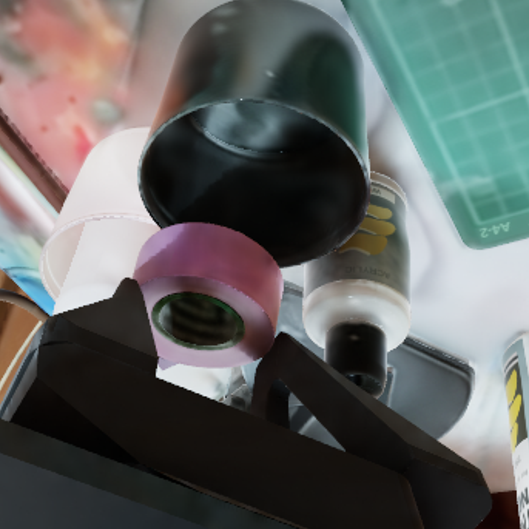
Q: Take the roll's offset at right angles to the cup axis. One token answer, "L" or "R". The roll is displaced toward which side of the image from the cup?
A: L

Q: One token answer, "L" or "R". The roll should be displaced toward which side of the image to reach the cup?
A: R

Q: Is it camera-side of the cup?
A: No.

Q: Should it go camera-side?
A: Yes.

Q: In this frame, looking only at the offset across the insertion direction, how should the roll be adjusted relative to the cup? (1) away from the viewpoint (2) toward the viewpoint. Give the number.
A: 2

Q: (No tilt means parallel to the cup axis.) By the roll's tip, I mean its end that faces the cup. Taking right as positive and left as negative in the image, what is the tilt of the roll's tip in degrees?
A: 2°

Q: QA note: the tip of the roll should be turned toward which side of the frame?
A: Left

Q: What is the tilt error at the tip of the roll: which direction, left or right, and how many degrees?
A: Right, 2°
